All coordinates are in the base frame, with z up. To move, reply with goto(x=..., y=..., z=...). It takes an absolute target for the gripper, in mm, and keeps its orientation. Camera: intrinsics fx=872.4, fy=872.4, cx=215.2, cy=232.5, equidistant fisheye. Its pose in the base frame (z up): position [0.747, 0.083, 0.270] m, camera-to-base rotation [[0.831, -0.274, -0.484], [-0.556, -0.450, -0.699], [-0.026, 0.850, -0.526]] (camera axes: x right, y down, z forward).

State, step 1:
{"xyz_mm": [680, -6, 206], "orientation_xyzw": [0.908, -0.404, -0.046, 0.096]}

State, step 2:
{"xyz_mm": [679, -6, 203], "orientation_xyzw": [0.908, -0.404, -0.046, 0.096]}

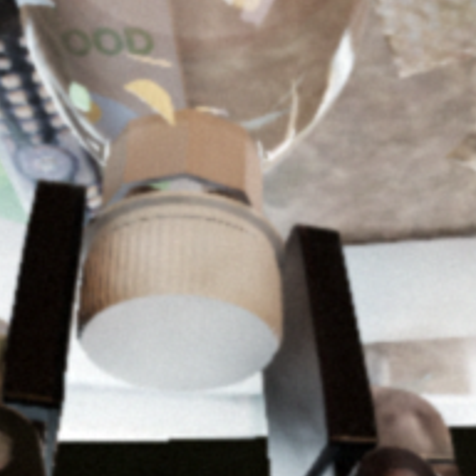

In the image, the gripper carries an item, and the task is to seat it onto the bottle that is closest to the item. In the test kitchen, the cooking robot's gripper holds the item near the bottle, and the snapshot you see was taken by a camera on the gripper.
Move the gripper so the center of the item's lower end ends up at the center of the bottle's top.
goto(x=679, y=-6, z=197)
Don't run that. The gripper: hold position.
goto(x=679, y=-6, z=203)
